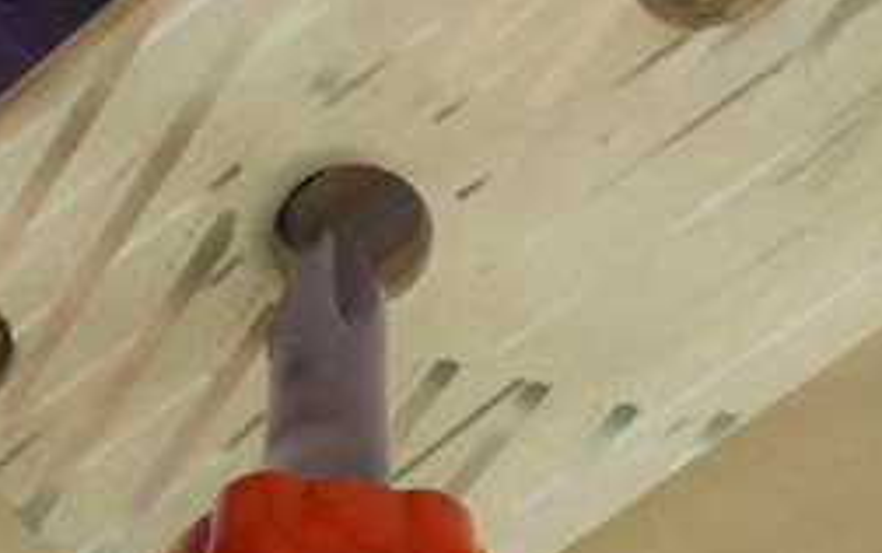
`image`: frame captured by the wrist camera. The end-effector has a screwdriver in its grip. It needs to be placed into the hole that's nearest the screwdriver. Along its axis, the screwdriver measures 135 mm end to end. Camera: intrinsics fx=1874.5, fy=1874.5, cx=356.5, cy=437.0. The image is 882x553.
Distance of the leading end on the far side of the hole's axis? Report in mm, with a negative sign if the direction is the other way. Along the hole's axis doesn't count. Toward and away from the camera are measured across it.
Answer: -1
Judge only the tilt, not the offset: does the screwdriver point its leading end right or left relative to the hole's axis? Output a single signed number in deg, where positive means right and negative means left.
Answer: 4
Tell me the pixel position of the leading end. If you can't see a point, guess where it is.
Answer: [328, 252]
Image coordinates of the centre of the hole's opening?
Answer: [353, 239]
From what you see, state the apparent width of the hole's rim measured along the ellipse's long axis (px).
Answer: 160 px
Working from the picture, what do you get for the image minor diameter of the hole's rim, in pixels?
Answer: 145 px
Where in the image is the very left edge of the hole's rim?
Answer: [274, 253]
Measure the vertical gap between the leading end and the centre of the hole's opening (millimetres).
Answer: 5 mm
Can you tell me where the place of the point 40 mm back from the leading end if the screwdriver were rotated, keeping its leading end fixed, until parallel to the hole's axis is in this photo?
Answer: [363, 484]
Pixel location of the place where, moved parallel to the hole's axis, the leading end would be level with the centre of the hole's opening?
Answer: [324, 229]
